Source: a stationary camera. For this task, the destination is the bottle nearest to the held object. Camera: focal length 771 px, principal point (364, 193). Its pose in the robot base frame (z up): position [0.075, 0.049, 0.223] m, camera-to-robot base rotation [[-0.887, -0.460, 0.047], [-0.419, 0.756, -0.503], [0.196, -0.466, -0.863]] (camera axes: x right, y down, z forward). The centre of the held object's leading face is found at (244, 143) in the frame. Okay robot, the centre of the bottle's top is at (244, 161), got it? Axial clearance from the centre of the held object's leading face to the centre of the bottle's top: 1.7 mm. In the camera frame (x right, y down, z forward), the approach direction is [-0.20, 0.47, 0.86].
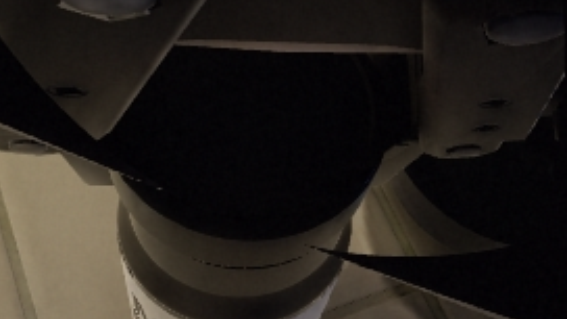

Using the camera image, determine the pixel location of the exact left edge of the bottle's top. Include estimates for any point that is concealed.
(123, 146)
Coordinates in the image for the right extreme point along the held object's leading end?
(372, 160)
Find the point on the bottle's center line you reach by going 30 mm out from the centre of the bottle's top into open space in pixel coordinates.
(258, 50)
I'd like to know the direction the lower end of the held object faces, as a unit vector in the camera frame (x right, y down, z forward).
[-0.20, 0.40, 0.89]
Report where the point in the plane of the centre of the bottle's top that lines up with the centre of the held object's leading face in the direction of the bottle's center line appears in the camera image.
(243, 148)
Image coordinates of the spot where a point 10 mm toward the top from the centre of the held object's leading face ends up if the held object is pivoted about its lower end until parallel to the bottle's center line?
(248, 110)
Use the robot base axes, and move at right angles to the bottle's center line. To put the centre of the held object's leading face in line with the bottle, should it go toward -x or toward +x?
-x
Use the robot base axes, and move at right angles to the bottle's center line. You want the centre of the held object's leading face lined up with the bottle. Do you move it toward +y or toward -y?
+y
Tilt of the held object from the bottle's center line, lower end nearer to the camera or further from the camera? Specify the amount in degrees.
4° further
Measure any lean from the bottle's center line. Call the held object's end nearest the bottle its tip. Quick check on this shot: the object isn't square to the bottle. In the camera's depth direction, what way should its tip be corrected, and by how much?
Toward the camera, 4°
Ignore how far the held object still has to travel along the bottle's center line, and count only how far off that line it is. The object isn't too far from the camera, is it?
Yes, it is.
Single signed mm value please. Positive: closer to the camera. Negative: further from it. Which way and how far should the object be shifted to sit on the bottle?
2.5
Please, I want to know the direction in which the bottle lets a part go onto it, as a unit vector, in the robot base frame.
[0.00, 0.00, -1.00]
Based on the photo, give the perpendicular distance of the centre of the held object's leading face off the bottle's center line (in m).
0.0026
